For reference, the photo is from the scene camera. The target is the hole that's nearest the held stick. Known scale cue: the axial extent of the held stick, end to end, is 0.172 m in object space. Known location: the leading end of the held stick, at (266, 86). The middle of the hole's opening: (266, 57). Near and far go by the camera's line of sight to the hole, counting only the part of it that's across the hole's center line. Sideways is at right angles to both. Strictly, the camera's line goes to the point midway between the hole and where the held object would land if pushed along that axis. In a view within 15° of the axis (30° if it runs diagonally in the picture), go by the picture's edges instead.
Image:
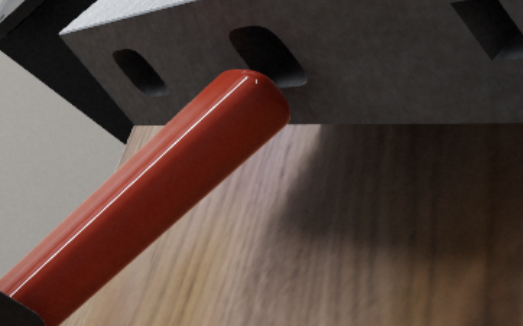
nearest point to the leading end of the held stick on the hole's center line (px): (253, 70)
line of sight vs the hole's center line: 69°

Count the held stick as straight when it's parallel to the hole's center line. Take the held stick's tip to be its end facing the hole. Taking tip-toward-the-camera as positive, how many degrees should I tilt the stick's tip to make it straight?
-5 degrees

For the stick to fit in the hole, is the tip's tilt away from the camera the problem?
No
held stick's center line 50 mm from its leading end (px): (65, 273)
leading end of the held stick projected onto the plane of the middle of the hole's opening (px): (280, 73)
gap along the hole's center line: 0.38 cm
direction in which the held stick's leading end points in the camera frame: [0.69, -0.64, 0.33]

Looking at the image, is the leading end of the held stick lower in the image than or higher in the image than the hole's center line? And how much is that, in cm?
lower, 0.40 cm

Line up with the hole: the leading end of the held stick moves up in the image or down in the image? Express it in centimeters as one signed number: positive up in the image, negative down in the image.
+0.40
